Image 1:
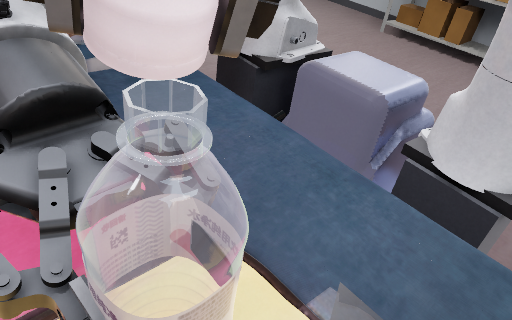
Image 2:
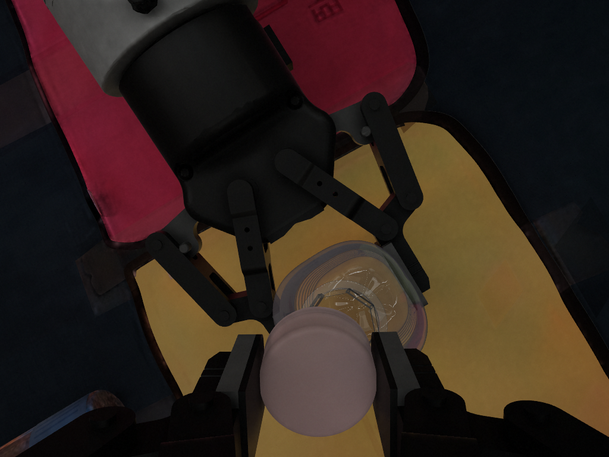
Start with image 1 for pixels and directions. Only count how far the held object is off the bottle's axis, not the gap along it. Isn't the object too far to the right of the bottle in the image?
No
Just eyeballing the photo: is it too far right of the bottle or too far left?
It's too far left.
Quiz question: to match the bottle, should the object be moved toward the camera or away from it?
Away from it
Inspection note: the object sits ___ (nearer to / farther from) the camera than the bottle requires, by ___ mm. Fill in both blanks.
Nearer to, 7.4 mm
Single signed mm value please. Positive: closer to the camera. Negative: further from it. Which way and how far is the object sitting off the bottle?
7.4
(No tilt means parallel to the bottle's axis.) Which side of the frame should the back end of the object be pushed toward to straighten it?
Left
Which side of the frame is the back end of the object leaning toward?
Right
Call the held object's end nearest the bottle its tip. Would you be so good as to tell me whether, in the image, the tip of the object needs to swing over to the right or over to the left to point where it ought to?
It needs to swing 7° over to the right.
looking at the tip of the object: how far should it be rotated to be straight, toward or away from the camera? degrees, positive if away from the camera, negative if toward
-16°
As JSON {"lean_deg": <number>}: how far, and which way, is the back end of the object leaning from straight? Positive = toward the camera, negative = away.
{"lean_deg": 16}
